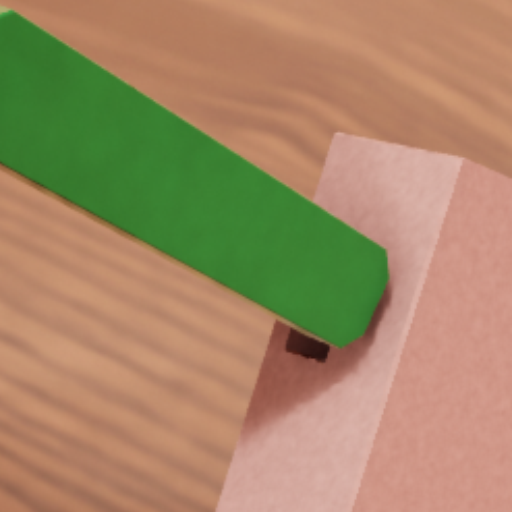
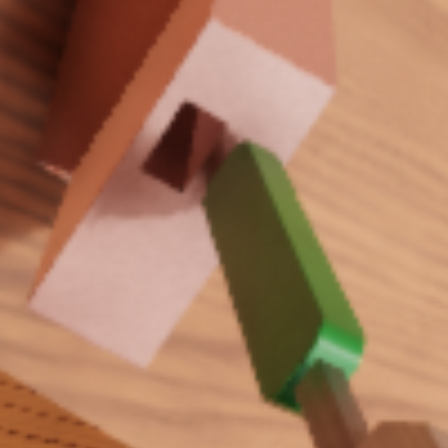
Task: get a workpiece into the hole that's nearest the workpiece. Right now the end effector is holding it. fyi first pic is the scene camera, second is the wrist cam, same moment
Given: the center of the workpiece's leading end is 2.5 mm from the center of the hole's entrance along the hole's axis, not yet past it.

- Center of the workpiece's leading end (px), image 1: (358, 299)
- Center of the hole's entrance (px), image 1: (321, 301)
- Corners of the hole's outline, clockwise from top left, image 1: (318, 240), (360, 251), (324, 364), (284, 350)
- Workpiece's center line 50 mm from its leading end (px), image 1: (41, 113)
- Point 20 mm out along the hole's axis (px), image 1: (188, 258)
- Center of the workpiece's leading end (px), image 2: (237, 174)
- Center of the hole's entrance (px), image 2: (183, 146)
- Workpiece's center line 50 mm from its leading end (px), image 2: (298, 330)
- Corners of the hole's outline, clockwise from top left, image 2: (184, 98), (228, 123), (182, 193), (139, 169)
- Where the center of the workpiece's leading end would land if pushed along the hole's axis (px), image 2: (238, 167)
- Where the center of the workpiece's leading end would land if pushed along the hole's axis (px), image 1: (374, 305)
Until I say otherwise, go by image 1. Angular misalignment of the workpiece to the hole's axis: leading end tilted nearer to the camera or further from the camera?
Further
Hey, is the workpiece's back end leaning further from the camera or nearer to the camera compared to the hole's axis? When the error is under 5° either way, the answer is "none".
Nearer
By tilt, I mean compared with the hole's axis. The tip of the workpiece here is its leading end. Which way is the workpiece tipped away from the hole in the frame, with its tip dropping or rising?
dropping
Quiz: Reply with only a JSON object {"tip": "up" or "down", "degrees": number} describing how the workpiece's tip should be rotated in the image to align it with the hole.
{"tip": "up", "degrees": 8}
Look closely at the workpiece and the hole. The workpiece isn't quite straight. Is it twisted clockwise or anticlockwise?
clockwise
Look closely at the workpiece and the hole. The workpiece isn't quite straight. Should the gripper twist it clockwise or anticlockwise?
anticlockwise
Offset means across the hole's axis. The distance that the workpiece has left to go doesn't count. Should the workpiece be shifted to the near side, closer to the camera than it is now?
No
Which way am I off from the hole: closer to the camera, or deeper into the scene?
Closer to the camera.
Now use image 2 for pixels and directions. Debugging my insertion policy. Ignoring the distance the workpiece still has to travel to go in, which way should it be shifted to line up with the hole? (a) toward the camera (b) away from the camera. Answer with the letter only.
a
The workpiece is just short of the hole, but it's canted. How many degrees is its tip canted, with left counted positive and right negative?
+10°
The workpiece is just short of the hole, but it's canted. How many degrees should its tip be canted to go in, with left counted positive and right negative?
-10°
